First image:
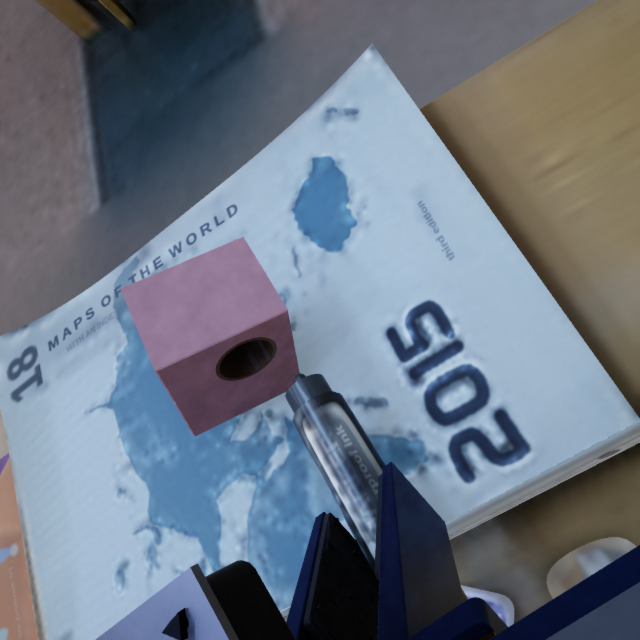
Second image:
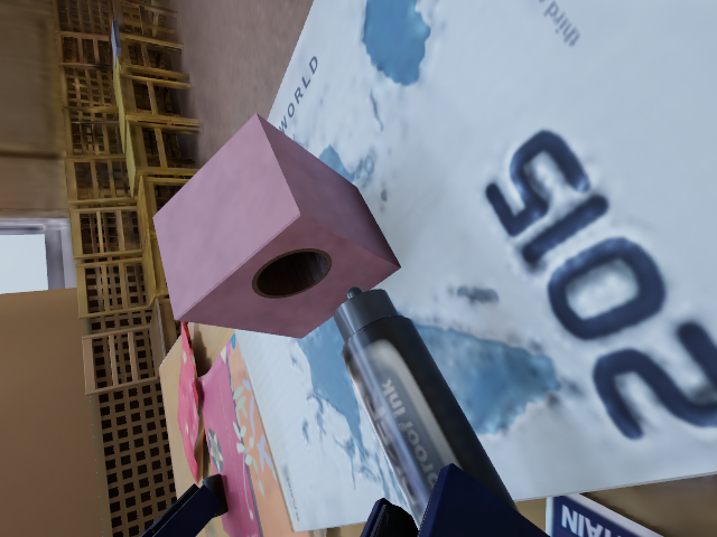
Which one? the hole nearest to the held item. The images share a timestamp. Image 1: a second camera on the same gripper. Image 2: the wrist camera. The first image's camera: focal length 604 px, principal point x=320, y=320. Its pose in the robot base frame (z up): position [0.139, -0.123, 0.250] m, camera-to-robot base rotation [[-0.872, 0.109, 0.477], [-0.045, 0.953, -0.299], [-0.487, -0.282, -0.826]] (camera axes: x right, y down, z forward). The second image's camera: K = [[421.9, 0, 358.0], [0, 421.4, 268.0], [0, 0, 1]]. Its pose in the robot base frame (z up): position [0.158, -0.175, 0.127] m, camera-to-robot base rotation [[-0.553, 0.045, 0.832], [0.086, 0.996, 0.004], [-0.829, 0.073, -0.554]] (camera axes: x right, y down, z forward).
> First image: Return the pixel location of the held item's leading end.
x=297, y=374

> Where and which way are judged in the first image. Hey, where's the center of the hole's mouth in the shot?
x=246, y=359

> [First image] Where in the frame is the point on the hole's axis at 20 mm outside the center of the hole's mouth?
x=269, y=402

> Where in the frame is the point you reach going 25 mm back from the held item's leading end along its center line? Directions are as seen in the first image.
x=330, y=430

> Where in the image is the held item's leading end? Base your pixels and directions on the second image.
x=351, y=288

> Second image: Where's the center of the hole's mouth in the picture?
x=293, y=274

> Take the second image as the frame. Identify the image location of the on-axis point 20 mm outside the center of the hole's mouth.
x=316, y=333

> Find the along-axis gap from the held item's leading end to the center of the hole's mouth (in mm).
14

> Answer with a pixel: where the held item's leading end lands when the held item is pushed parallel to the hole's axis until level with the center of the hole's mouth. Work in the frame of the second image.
x=333, y=249

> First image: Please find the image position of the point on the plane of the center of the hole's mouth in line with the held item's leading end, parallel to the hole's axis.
x=281, y=347

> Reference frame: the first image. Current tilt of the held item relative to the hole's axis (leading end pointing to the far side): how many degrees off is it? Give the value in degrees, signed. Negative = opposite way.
-2

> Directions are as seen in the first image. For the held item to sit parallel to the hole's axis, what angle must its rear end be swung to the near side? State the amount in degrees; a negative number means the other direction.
2

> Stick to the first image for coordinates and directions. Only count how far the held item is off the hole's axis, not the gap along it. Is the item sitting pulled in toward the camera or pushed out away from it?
Pushed out away from the camera, 5 mm.

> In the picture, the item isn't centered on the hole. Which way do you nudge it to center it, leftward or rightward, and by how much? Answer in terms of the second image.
Leftward, 14 mm

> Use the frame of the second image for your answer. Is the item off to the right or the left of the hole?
It's off to the right.

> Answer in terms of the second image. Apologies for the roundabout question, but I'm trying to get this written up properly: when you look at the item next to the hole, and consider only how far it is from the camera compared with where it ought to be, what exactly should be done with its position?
Move it farther from the camera

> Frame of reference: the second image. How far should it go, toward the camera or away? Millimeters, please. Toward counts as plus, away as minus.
-4 mm

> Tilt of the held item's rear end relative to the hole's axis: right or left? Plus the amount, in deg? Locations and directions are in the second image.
2° right

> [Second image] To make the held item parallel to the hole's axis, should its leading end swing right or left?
Right
